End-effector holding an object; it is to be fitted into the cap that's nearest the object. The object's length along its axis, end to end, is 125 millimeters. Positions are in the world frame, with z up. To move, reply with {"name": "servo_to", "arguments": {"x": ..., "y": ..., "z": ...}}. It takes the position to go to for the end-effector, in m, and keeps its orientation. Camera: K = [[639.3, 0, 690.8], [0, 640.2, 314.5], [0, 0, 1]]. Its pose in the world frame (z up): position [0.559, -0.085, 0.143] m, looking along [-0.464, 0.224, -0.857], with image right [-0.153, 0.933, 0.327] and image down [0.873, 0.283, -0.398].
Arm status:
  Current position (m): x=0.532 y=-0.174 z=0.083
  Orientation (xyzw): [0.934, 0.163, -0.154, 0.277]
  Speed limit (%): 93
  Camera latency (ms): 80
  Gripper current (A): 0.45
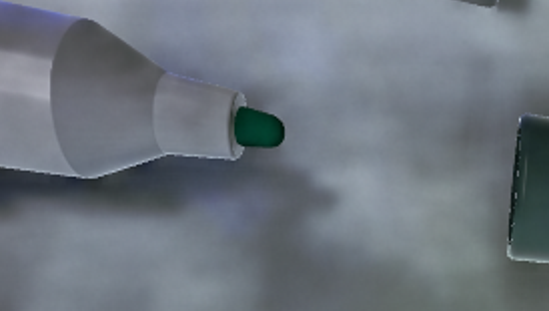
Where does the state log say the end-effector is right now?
x=0.532 y=-0.174 z=0.083
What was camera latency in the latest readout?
80 ms
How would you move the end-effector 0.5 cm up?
{"name": "servo_to", "arguments": {"x": 0.532, "y": -0.174, "z": 0.088}}
